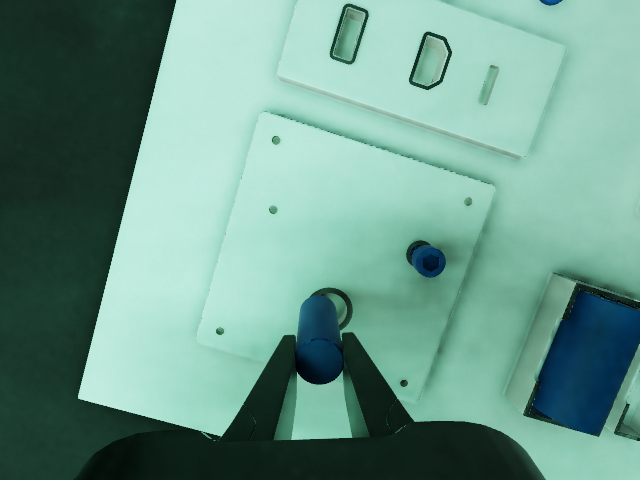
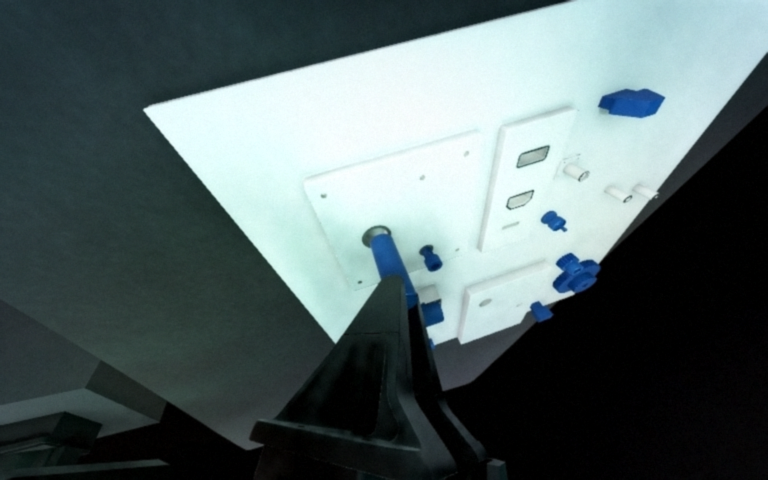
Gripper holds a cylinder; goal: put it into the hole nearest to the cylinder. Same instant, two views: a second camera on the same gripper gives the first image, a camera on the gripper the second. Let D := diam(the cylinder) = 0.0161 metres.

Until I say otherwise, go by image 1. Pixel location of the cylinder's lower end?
(318, 312)
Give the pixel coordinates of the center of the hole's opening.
(328, 310)
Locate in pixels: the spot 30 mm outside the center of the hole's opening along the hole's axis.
(332, 334)
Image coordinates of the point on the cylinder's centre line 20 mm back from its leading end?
(318, 329)
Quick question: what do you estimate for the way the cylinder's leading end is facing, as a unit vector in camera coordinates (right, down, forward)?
[-0.01, -0.16, 0.99]
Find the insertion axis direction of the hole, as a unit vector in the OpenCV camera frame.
[-0.03, -0.15, 0.99]
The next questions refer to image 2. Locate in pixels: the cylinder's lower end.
(381, 242)
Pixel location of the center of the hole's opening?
(376, 237)
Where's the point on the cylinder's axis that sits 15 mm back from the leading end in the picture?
(387, 257)
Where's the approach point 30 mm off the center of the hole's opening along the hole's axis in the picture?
(388, 267)
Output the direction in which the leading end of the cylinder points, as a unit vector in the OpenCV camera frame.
[-0.25, -0.65, 0.72]
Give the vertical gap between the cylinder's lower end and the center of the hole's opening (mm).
12
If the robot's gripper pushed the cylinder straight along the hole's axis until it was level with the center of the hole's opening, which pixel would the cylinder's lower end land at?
(377, 231)
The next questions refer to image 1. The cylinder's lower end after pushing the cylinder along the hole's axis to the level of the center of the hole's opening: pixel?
(317, 304)
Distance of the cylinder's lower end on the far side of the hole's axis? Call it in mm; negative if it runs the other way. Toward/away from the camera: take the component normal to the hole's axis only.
-4
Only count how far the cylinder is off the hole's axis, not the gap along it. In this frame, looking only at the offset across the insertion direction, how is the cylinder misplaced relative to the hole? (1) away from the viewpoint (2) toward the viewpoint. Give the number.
2
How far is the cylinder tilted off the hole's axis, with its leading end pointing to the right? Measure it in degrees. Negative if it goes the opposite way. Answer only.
1
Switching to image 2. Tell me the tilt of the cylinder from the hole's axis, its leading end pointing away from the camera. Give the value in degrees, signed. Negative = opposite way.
1
